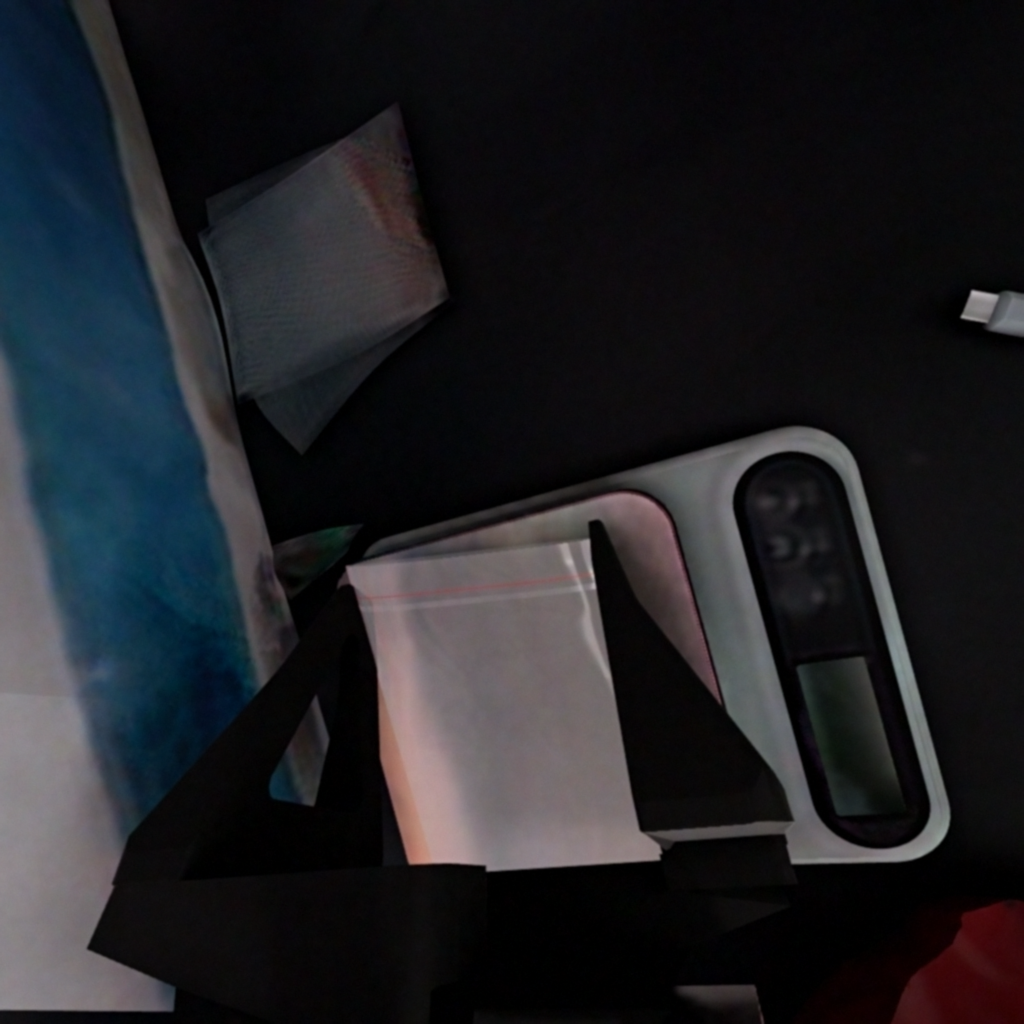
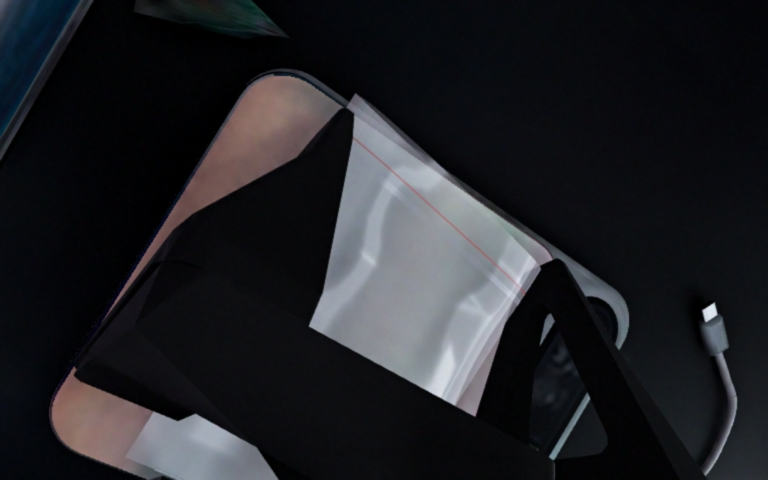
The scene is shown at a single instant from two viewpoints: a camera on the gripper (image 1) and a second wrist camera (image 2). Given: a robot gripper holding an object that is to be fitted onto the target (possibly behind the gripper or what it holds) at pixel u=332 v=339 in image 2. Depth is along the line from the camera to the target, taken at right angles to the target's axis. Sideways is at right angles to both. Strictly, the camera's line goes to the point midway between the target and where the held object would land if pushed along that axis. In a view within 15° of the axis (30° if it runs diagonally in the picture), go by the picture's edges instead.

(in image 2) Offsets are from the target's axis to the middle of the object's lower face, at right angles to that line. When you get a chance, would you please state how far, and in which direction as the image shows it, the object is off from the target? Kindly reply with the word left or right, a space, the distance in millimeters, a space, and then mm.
right 5.2 mm
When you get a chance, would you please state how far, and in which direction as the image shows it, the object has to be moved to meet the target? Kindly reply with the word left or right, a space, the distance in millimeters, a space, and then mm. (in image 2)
left 5.2 mm
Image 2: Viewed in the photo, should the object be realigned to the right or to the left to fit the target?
Left
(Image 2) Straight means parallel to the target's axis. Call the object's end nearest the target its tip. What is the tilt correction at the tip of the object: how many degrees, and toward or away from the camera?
5° away from the camera
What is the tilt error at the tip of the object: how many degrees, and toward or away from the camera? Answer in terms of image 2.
5° toward the camera
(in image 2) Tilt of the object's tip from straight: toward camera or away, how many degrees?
Toward, 5°
